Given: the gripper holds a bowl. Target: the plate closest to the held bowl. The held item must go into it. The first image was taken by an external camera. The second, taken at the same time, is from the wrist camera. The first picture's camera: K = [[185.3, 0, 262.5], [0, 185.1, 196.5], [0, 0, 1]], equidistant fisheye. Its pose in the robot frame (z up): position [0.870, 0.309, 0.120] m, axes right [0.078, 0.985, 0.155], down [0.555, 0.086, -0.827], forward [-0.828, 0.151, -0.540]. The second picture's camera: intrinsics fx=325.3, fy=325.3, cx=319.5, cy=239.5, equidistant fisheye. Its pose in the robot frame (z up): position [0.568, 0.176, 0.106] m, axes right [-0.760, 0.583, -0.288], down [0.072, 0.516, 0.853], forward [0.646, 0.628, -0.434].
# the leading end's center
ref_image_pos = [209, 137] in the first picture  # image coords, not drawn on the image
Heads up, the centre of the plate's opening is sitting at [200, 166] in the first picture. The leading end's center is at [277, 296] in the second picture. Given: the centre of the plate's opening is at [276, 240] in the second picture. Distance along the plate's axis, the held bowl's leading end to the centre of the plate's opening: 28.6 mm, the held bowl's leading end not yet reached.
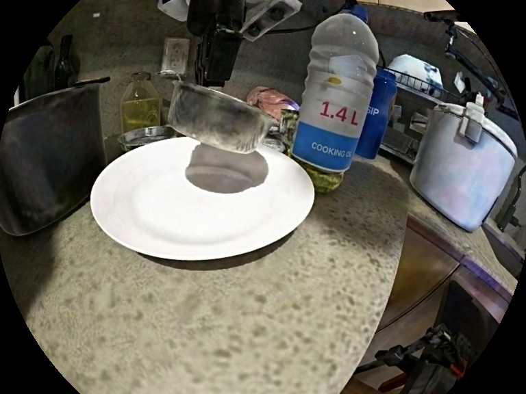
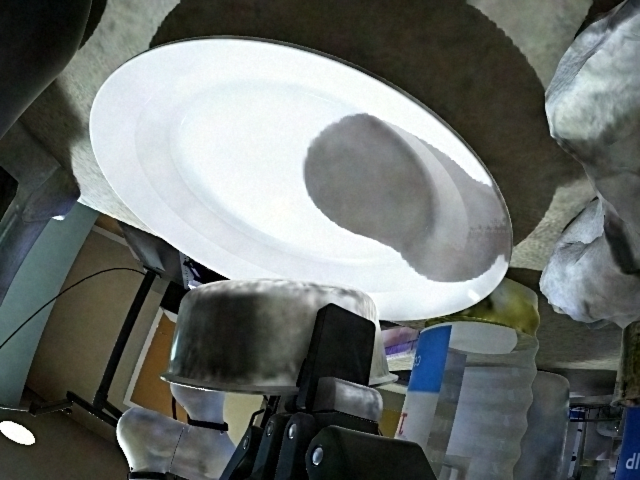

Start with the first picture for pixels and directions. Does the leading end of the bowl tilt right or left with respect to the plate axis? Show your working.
Leading end at [209, 137]
30 mm back along its center line: [221, 110]
If it were straight, that would be at [211, 108]
The difference has a component of 9.5 px right
At about 1.02 px/mm, that's 9.5 / 1.02 = 9.3 mm
Its tail end leans asin(9.3 / 30) = 18° that way, so its leading end points left
Answer: Left
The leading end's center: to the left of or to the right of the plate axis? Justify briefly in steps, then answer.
Leading end at [209, 137], plate at [200, 166]
Gap along the axis ≈ 28.6 mm
Pushed straight in, it lands at [208, 163]
Its miss has a component of 7.8 px right
Scale that way ≈ 0.94 px/mm
Offset = 7.8 / 0.94 = 8.3 mm
Answer: Right
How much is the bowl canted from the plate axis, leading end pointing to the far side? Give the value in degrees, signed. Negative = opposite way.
-7
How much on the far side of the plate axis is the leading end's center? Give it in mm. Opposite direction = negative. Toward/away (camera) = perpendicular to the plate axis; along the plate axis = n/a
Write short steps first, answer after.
The first picture: leading end at [209, 137], plate at [200, 166]
The second picture: leading end at [277, 296], plate at [276, 240]
Let g be the gap along the axis, d the offset away from the first picture's camera, and s the offset to the right in the first picture
s ≈ 8.4 mm
In the first picture it looks 28.8 mm out along the axis: 0.91 g + 0.42 d - 0.01 s = 28.8
In the second picture it looks 25.2 mm out along the axis: 0.92 g - 0.35 d + 0.17 s = 25.2
Solving: g = 28.5 mm, d = 7.0 mm
Answer: 7.0
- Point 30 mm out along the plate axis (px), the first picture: [201, 138]
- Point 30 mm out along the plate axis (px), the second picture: [256, 292]
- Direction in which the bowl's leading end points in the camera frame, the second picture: [-0.02, -0.94, 0.34]
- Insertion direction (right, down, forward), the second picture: [0.29, -0.85, 0.43]
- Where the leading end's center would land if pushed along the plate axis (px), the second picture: [295, 246]
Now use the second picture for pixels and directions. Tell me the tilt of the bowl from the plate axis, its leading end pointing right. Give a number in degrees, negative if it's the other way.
-19
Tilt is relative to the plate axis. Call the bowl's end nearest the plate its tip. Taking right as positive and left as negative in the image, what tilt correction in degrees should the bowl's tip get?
19°
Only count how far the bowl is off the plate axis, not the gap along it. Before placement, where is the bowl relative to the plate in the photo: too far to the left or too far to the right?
It's too far to the right.
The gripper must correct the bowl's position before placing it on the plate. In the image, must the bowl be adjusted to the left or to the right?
To the left
